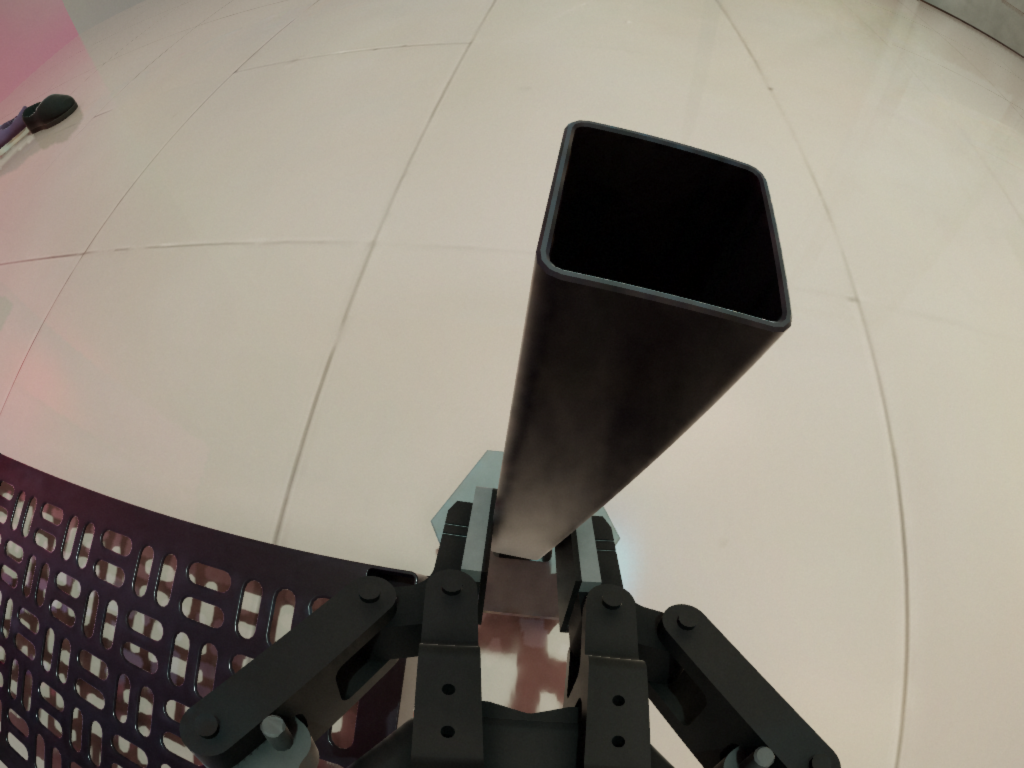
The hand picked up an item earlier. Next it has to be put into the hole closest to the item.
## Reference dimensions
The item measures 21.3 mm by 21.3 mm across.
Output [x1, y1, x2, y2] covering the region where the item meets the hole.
[450, 470, 610, 630]
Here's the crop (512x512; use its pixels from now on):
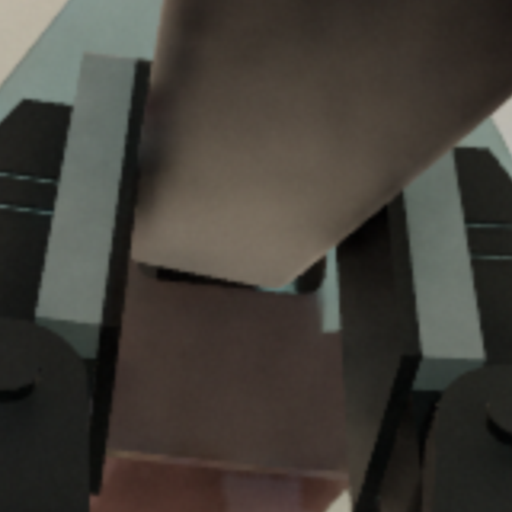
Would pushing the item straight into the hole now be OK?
Not yet. Swing the item's tail end 6 deg to the left and 2 deg toward the top of the picture, pivoting on its bottom. Turn it 5 deg anticlockwise, as seen from its tail end. Move the item 4.0 mm toward the top of the picture. Then slide it straight in.
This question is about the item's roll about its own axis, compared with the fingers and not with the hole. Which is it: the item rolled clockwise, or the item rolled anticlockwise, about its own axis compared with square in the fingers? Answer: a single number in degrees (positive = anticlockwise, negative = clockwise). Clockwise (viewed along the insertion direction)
-6
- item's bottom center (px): x=221, y=193
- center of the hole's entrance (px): x=238, y=195
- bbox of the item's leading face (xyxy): [119, 94, 320, 292]
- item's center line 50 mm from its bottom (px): x=263, y=111
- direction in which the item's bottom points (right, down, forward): [-0.07, 0.43, 0.90]
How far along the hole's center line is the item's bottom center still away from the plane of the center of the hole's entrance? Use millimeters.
Hard to tell when looking along the axis: about 2 to 26 mm. A side view would help.
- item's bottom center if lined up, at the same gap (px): x=234, y=161
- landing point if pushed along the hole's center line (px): x=226, y=224
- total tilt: 7 deg
